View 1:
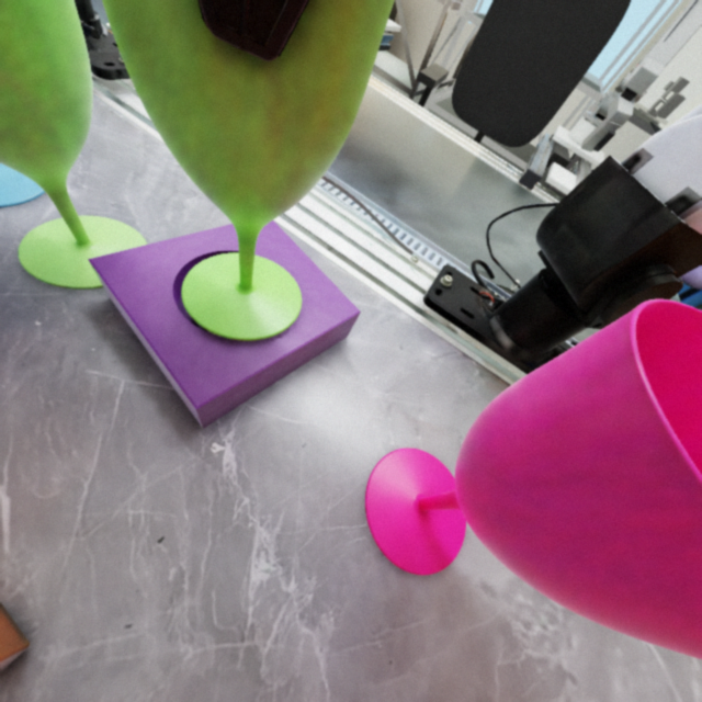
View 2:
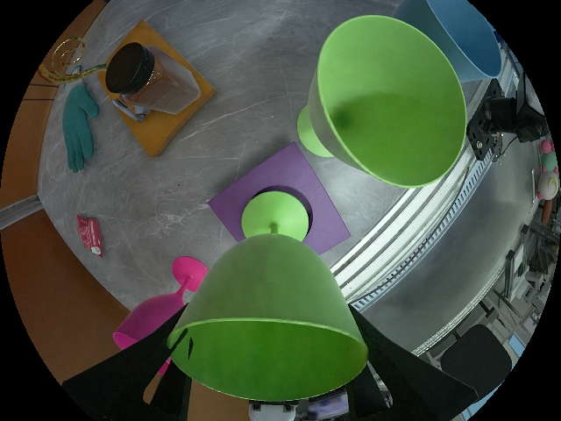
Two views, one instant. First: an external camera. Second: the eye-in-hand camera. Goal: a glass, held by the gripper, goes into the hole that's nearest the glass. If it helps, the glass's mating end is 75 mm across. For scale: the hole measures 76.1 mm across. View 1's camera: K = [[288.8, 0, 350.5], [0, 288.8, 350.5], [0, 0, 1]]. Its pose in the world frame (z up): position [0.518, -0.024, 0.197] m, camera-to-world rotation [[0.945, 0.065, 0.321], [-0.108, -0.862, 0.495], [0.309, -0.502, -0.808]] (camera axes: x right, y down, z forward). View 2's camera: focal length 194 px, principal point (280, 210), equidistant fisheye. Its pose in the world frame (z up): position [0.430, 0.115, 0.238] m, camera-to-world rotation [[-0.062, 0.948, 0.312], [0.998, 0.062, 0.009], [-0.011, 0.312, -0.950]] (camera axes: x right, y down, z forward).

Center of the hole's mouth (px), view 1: (237, 290)
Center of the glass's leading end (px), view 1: (245, 294)
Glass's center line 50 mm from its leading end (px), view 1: (247, 231)
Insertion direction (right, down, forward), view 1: [-0.31, 0.50, 0.81]
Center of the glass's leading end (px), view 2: (274, 223)
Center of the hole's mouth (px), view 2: (279, 218)
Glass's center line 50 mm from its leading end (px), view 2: (273, 245)
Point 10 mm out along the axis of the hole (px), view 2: (278, 222)
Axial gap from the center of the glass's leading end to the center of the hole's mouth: 2.2 mm
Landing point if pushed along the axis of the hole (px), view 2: (275, 223)
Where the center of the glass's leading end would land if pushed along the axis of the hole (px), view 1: (245, 296)
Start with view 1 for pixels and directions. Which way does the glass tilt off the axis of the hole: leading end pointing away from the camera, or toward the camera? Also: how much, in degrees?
Toward, 1°
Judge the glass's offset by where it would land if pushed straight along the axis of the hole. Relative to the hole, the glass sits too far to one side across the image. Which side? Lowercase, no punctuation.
right
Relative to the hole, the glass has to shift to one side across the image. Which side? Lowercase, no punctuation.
left
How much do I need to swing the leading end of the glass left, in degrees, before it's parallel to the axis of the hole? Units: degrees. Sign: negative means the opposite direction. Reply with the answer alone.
0
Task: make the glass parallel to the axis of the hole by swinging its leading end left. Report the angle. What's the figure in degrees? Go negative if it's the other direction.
0
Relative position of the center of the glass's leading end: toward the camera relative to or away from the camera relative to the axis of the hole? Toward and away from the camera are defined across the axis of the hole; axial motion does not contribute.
Toward
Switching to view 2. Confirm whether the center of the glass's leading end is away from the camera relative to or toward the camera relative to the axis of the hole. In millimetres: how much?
Away, 5.4 mm
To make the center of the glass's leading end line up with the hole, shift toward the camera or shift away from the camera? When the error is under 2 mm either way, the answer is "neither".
Toward
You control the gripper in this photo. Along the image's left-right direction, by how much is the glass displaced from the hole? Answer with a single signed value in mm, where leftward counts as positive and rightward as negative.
+4.2 mm
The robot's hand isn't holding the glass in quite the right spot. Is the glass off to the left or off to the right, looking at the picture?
It's off to the left.
